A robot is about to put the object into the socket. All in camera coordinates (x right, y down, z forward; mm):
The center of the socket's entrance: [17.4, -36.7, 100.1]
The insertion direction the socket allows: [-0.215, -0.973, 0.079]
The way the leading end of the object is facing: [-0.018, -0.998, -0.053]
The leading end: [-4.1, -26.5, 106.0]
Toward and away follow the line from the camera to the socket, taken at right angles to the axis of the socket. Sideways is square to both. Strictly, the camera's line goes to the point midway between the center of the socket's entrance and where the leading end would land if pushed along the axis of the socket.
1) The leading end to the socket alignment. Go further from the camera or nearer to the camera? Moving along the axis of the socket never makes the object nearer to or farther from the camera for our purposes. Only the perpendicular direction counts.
nearer
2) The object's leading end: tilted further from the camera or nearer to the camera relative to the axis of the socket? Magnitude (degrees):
nearer, 6°
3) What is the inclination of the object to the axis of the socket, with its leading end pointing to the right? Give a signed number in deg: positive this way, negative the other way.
+12
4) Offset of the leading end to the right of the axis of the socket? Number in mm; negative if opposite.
-23.8
